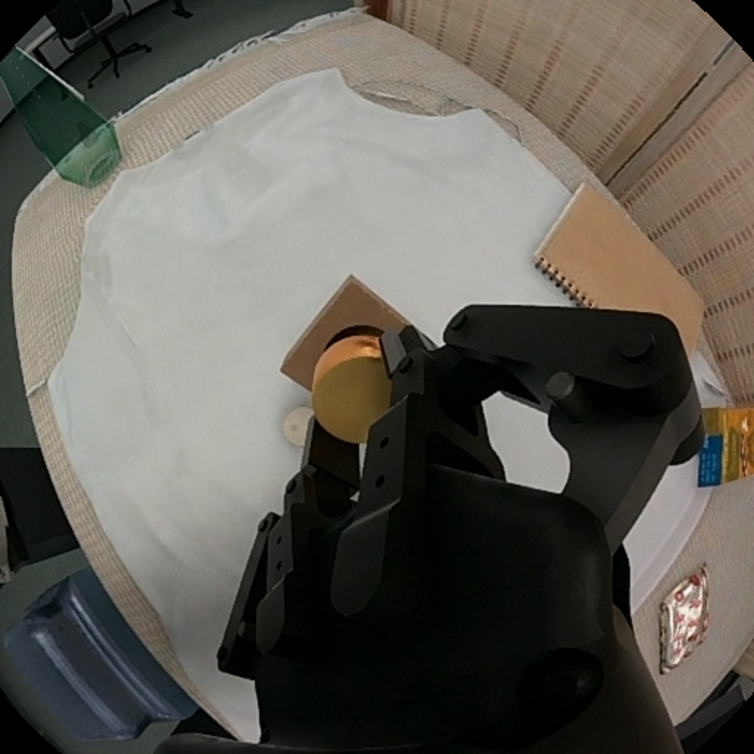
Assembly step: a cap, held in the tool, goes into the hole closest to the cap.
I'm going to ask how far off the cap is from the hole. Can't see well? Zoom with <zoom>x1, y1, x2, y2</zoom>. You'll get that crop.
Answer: <zoom>270, 200, 480, 410</zoom>
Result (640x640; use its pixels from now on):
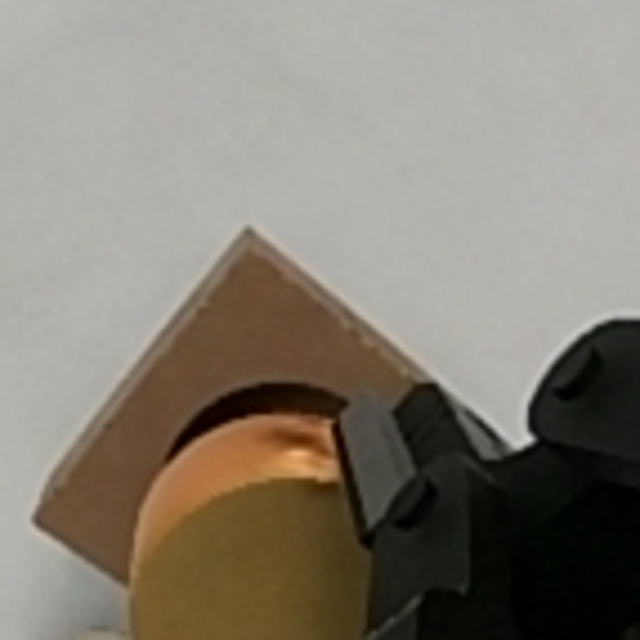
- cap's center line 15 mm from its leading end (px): [287, 606]
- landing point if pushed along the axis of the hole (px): [271, 458]
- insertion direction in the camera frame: [-0.09, -0.44, 0.89]
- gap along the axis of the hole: 35 mm
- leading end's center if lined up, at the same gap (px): [292, 597]
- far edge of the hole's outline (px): [292, 601]
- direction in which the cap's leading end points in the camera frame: [-0.09, -0.44, 0.89]
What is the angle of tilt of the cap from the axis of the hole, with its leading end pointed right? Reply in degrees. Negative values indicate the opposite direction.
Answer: 0
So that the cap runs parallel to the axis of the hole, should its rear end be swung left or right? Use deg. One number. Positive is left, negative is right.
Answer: 0
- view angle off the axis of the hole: 24°
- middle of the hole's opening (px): [279, 497]
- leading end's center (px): [282, 551]
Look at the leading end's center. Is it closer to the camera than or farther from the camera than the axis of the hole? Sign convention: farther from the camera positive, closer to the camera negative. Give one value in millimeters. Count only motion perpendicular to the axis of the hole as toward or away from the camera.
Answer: -7
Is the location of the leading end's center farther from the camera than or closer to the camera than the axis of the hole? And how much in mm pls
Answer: closer, 7 mm
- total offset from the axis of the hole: 7 mm
